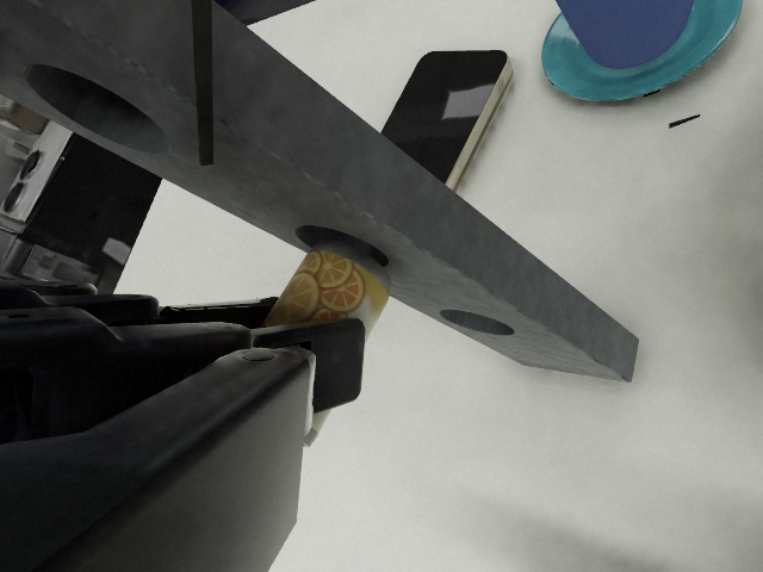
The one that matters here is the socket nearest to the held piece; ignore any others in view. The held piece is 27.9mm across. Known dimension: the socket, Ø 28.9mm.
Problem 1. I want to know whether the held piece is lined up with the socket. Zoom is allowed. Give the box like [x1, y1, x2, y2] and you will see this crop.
[270, 140, 500, 370]
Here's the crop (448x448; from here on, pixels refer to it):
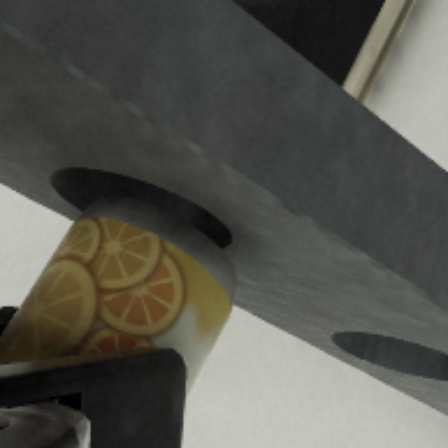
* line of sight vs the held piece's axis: 66°
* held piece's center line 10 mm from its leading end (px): [133, 302]
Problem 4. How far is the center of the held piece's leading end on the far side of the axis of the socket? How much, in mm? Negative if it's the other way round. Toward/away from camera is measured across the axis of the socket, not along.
4.0
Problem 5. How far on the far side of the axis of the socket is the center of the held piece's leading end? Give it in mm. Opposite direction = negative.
4.0
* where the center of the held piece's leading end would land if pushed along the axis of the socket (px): [170, 229]
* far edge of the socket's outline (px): [134, 235]
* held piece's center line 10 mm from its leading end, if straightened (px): [143, 310]
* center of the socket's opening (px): [141, 211]
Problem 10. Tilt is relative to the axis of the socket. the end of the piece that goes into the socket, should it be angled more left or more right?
left
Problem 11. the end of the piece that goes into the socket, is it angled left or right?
right
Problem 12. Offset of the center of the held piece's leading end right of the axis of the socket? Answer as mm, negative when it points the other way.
5.1
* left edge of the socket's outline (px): [49, 179]
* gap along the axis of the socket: 3.5 mm
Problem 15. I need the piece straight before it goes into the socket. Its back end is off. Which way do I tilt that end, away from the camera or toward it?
Away from the camera.
